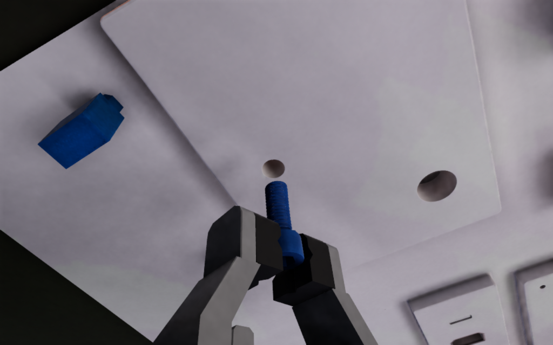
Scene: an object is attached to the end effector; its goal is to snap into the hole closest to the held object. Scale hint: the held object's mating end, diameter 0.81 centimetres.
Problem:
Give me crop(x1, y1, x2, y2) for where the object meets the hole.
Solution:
crop(150, 110, 350, 310)
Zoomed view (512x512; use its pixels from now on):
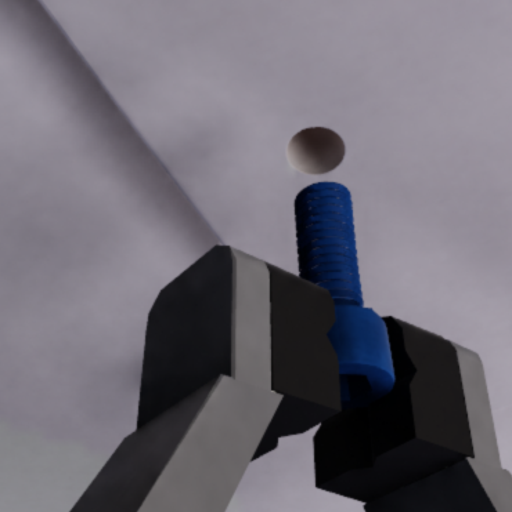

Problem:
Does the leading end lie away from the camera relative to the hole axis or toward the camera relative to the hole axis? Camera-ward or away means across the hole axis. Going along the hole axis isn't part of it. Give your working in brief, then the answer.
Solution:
Leading end at (322,199), hole at (315,151)
Gap along the axis ≈ 21.2 mm
Pushed straight in, it lands at (313,116)
Its miss has a component of 35.2 px toward the camera
Scale that way ≈ 5.3 px/mm
Offset = 35.2 / 5.3 = 6.6 mm
So: toward

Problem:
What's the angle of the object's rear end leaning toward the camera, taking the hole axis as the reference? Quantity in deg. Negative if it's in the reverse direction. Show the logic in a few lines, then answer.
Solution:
Leading end at (322,199)
20 mm back along its center line: (335,328)
If it were straight, that would be at (333,300)
The difference has a component of 32.6 px away from the camera
At about 5.96 px/mm, that's 32.6 / 5.96 = 5.5 mm
Its rear end leans asin(5.5 / 20) = 16° that way, so its leading end points toward the camera
So: -16

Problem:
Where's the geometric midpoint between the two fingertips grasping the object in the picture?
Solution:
(319,310)

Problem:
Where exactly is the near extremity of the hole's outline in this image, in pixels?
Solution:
(313,127)

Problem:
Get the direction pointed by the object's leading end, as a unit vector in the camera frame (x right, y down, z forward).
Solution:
[-0.08, -0.77, 0.63]

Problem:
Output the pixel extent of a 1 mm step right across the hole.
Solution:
6.3
